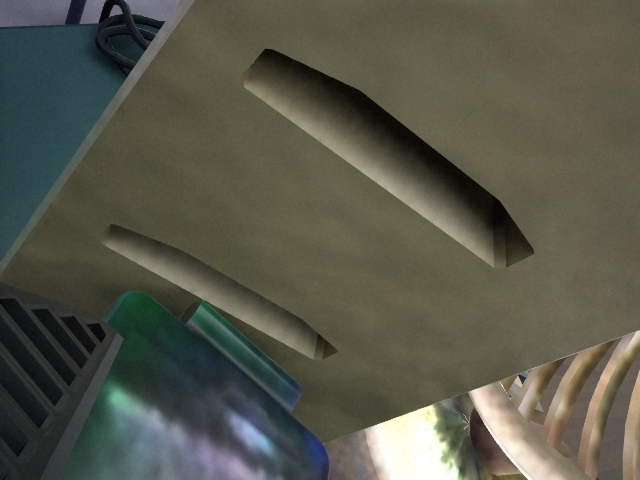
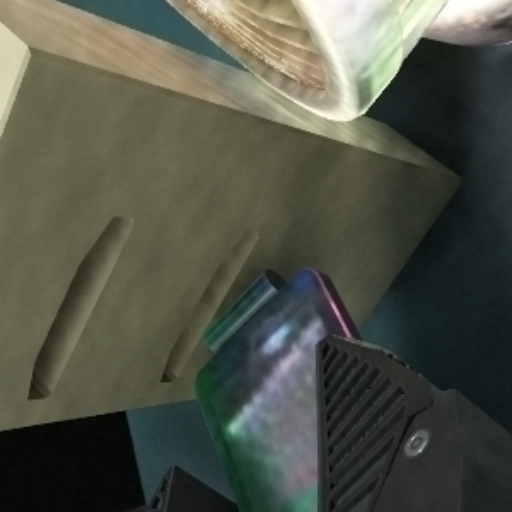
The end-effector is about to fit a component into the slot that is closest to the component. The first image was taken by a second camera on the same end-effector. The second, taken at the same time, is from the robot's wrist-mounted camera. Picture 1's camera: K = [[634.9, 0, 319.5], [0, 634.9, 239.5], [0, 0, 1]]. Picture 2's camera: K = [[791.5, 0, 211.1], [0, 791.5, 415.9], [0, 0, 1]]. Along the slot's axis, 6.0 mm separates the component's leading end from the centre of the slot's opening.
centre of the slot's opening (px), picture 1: [229, 296]
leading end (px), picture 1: [242, 346]
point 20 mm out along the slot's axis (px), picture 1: [200, 391]
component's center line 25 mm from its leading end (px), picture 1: [207, 442]
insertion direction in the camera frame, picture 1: [0.16, -0.75, 0.64]
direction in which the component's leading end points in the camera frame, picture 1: [0.12, -0.46, 0.88]
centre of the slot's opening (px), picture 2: [204, 311]
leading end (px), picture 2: [240, 302]
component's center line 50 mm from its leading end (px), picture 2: [307, 454]
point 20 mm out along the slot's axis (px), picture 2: [252, 356]
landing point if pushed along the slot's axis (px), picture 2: [226, 289]
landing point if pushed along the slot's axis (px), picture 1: [249, 321]
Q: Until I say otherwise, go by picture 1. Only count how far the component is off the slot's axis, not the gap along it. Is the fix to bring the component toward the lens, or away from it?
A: Toward the lens, 6.7 mm.
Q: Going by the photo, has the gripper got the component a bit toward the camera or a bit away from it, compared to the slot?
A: A bit away from the camera, 6.7 mm.
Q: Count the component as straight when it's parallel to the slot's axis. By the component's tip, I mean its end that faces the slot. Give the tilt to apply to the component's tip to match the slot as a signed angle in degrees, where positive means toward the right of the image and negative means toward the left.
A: -3°
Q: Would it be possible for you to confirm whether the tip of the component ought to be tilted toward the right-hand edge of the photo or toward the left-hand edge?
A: It ought to be tilted toward the left-hand edge.
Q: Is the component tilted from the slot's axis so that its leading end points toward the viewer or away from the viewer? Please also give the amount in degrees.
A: away, 22°
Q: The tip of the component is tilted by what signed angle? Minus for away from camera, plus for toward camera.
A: -22°
